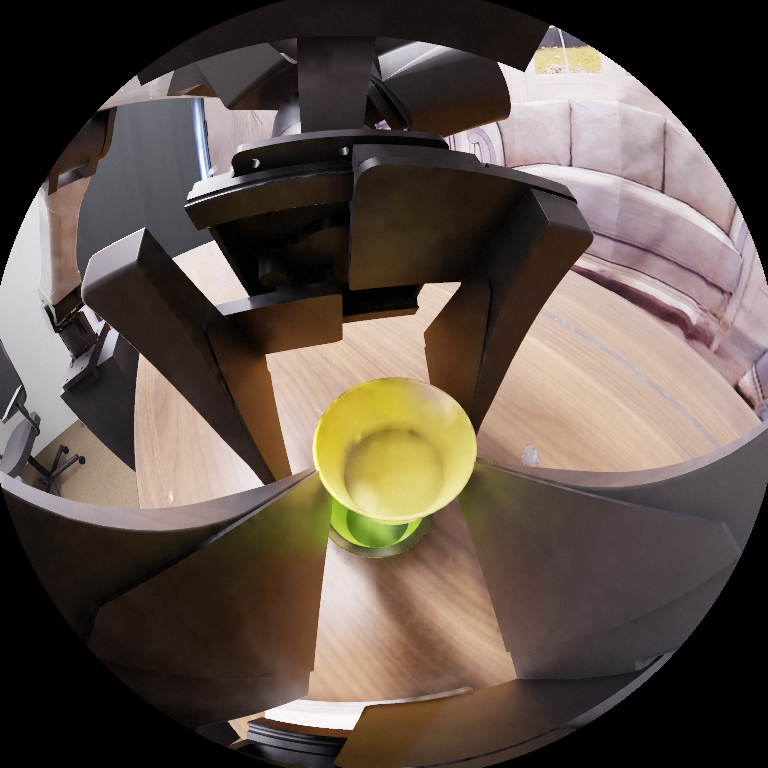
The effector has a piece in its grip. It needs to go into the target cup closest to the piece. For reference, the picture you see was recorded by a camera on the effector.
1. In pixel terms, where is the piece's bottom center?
(394, 472)
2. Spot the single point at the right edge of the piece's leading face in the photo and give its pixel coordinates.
(447, 469)
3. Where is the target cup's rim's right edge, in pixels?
(426, 495)
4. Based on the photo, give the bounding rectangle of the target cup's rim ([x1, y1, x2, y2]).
[324, 454, 426, 547]
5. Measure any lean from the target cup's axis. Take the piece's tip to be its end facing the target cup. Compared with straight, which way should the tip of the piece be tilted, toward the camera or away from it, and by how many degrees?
Toward the camera, 3°
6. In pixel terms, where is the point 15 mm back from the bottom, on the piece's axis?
(394, 456)
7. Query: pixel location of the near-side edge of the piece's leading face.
(397, 525)
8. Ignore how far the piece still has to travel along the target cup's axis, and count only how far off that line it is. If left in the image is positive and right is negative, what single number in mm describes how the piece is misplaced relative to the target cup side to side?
-8.6 mm
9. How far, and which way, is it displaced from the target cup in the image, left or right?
8.6 mm right
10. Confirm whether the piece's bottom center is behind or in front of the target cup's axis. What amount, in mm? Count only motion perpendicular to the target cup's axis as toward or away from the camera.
2.4 mm behind
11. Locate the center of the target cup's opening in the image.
(375, 498)
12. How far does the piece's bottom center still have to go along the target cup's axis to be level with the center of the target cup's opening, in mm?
22.3 mm
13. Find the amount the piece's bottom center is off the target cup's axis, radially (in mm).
8.9
